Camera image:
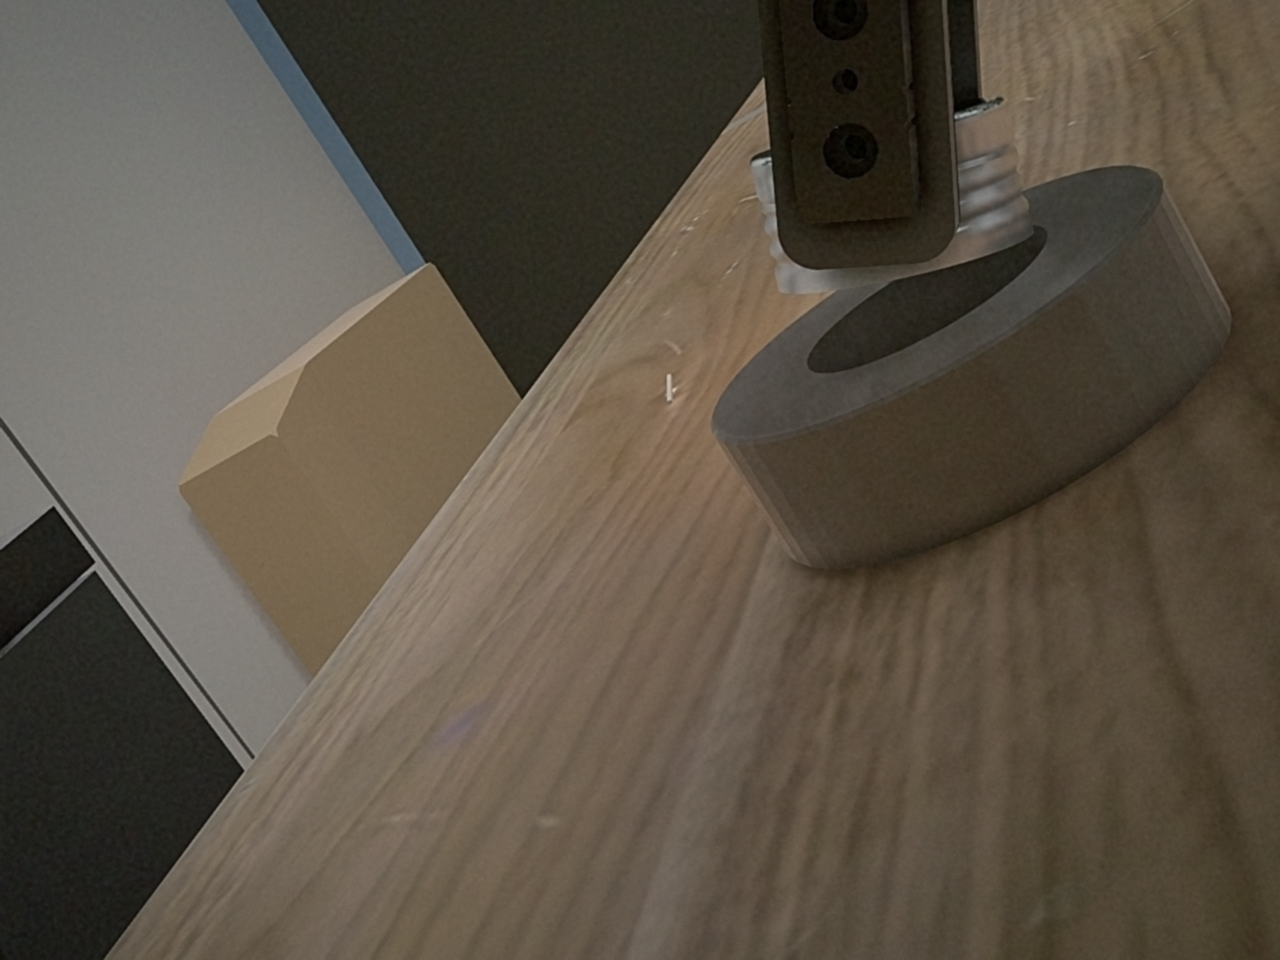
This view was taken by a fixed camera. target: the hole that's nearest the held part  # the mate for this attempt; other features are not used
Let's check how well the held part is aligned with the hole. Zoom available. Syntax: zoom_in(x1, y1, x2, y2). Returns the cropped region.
zoom_in(660, 10, 1110, 460)
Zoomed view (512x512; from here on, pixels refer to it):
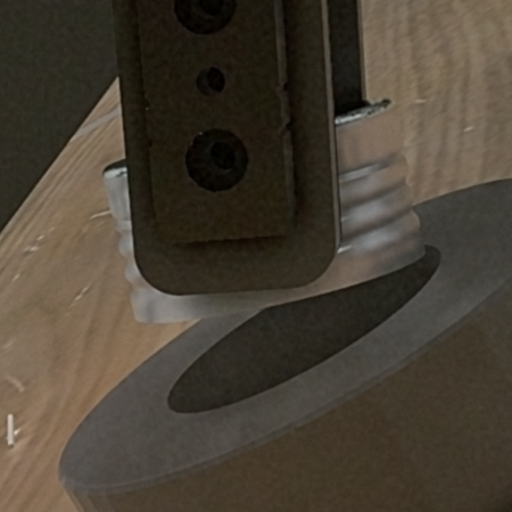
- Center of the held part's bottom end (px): (278,284)
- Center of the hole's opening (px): (300,327)
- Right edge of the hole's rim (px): (438,249)
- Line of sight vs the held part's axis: 83 deg
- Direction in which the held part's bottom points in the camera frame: [0.24, 0.95, 0.21]
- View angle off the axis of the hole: 76 deg
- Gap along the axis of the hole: 6.1 mm
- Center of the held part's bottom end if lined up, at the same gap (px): (276,285)
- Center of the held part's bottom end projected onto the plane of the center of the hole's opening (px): (302,327)
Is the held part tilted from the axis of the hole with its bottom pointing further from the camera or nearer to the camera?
Nearer
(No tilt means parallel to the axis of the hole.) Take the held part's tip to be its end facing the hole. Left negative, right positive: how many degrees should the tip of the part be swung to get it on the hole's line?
17°
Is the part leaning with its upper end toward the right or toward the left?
Its upper end is leaning toward the right.
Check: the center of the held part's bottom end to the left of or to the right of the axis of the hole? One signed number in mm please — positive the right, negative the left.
0.2
